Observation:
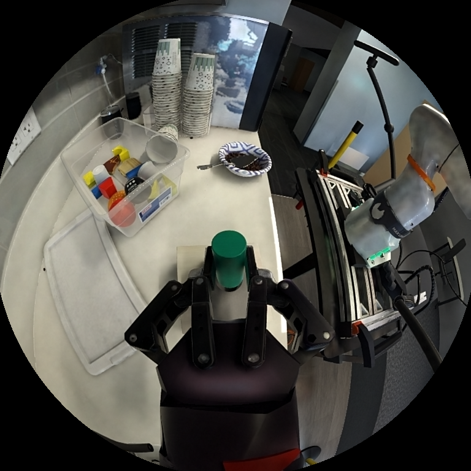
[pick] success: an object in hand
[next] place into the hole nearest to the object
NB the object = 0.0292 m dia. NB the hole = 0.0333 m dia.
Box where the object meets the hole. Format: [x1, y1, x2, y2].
[190, 220, 290, 320]
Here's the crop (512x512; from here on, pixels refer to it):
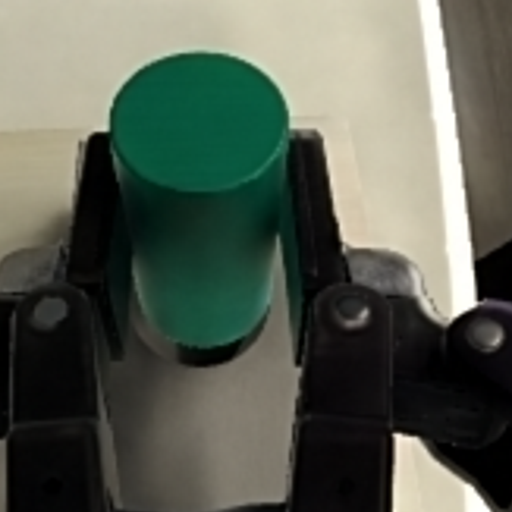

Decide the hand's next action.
Tilt the object's back end 10 deg right and 13 deg toward the bottom of the picture, pivoting on its bottom. Then slide it straight in.

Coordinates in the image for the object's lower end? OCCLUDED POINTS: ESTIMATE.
(204, 287)

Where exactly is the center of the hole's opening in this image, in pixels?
(198, 295)

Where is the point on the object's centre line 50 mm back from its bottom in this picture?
(200, 156)

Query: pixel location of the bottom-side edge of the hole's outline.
(198, 367)

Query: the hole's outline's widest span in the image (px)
146 px

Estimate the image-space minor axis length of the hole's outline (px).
139 px

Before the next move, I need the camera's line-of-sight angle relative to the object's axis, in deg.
26 deg

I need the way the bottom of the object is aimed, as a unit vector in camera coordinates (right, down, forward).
[-0.01, 0.65, 0.76]

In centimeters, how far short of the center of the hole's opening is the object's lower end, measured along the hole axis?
Can't tell exactly at this size: about 0.00 to 1.10 cm. A closer look would settle it.

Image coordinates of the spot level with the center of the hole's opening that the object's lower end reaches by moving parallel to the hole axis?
(198, 295)

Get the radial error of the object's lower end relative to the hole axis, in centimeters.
0.01 cm
